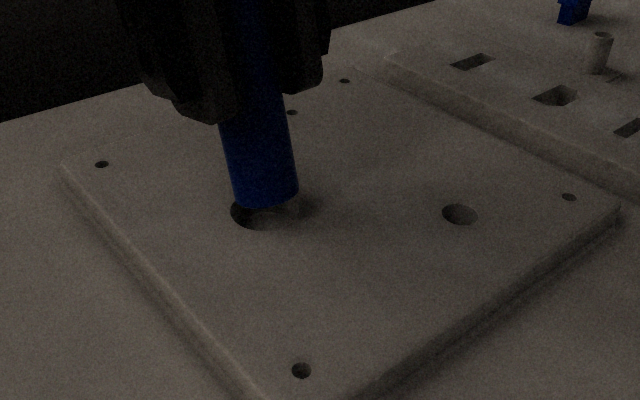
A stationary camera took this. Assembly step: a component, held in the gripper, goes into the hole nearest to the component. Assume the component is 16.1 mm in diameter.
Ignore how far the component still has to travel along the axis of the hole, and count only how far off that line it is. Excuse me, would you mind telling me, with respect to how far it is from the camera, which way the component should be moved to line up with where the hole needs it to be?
Farther from the camera
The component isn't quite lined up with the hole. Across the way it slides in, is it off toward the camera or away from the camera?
toward
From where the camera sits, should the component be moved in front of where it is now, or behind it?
behind
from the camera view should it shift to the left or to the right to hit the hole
to the left
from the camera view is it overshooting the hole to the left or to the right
to the right
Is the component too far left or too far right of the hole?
right
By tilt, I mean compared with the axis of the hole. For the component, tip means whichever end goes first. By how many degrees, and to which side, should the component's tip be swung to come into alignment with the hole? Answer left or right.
9 degrees, left
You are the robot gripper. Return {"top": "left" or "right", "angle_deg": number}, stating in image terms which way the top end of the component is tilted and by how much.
{"top": "left", "angle_deg": 9}
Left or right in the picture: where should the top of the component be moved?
Right
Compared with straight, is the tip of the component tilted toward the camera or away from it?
The tip is tilted 11° toward the camera.
